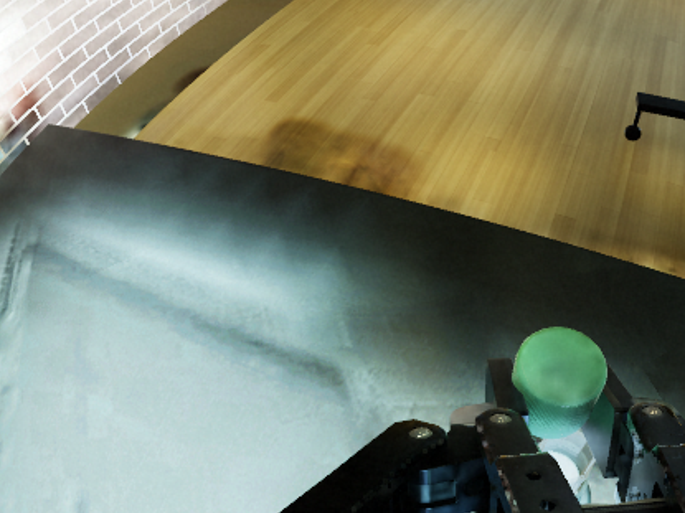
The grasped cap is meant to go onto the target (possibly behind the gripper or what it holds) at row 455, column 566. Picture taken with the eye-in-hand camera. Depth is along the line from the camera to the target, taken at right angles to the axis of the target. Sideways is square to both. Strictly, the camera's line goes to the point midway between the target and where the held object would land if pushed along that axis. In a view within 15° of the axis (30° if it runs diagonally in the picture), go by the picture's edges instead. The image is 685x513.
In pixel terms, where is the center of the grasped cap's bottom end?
(549, 401)
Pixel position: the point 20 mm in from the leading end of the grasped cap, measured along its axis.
(561, 369)
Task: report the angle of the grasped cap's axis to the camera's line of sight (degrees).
27°
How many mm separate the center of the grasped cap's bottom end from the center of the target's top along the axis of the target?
21.7 mm
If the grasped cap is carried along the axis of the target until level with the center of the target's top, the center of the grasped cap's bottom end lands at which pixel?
(539, 426)
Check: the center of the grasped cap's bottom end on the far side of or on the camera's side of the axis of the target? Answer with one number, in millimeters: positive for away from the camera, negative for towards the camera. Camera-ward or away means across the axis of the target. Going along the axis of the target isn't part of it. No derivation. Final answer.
4.9
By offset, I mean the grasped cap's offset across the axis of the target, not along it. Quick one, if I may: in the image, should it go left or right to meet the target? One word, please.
right
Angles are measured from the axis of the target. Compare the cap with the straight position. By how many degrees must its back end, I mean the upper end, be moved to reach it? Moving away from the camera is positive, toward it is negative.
-2°
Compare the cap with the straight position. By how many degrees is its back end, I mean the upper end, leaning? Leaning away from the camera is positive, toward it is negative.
+2°
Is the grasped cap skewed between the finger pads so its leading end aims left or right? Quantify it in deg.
Right, 1°
